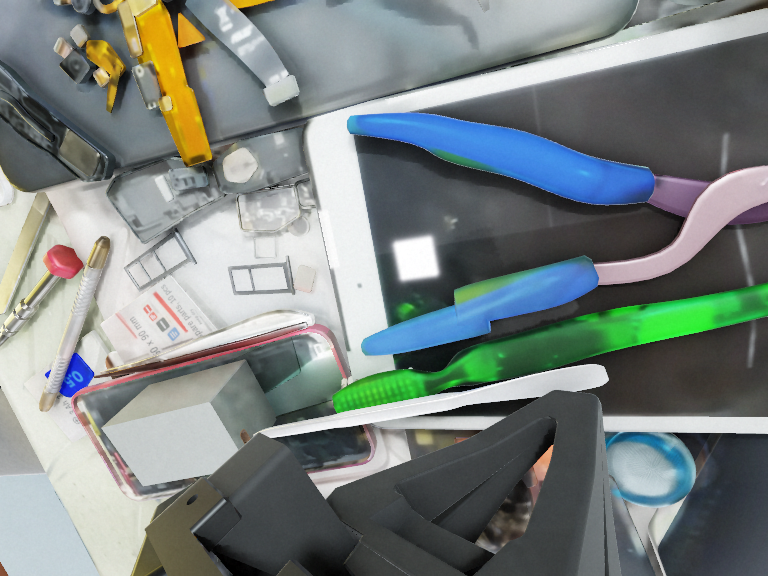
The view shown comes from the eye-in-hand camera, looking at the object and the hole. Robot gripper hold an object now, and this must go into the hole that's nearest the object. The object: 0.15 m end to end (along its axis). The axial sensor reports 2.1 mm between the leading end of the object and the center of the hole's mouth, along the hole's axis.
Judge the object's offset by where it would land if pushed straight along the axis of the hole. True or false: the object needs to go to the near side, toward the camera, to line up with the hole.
True

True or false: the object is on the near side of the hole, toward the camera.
False

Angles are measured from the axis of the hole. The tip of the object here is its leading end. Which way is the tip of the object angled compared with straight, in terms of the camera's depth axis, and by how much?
Away from the camera, 11°

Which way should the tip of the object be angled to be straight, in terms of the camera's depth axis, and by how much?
Toward the camera, 11°

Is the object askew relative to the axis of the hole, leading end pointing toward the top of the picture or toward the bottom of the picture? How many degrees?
1° up
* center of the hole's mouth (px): [245, 438]
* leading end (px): [253, 435]
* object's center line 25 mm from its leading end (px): [294, 428]
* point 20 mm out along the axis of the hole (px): [283, 430]
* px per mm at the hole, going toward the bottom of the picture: 2.3
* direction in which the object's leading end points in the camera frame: [-0.84, 0.28, 0.46]
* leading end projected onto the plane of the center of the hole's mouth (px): [249, 436]
